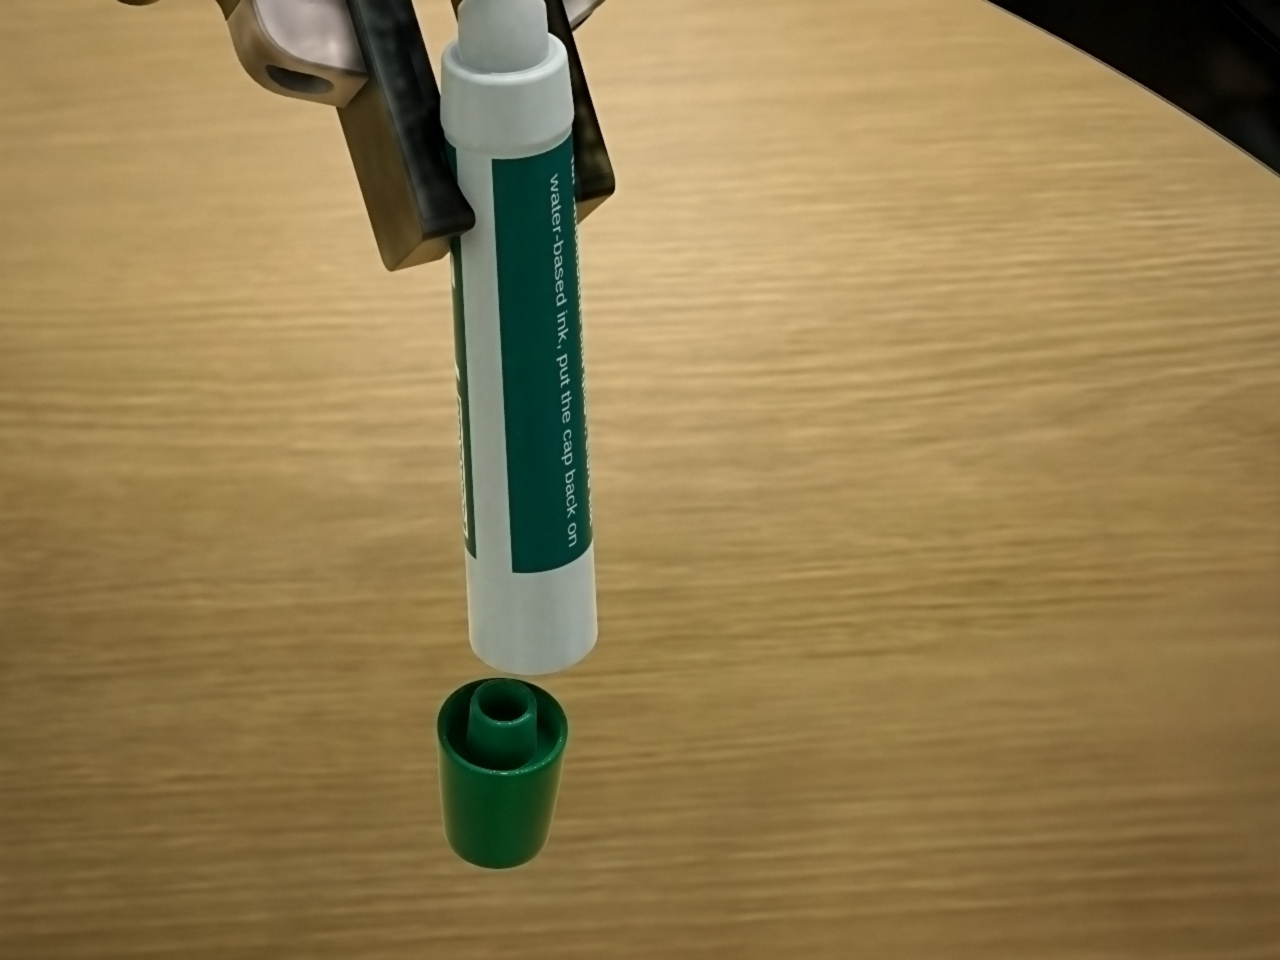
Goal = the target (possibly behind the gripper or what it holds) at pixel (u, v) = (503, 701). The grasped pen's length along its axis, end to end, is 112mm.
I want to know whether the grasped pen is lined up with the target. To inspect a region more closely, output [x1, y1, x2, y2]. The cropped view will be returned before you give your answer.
[290, 450, 680, 840]
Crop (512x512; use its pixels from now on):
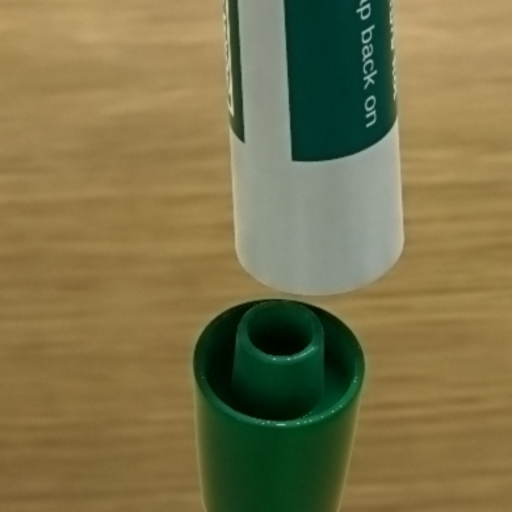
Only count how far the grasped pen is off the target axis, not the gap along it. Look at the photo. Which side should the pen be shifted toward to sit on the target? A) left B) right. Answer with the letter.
A
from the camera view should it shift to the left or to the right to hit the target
to the left
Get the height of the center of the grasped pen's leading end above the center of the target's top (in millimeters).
4.3
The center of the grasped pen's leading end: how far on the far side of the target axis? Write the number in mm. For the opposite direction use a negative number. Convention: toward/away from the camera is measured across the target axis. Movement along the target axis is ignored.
8.5
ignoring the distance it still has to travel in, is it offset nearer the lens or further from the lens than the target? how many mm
further from the lens, 8.5 mm
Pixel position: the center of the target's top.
(280, 330)
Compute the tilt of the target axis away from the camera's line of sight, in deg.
42
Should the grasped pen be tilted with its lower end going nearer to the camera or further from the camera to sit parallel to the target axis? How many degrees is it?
11° further
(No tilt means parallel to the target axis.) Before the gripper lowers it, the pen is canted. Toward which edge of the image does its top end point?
Left
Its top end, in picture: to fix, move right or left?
right
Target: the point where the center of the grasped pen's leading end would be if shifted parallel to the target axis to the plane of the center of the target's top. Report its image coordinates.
(318, 273)
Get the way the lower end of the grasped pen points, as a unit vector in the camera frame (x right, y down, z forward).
[0.02, 0.83, 0.56]
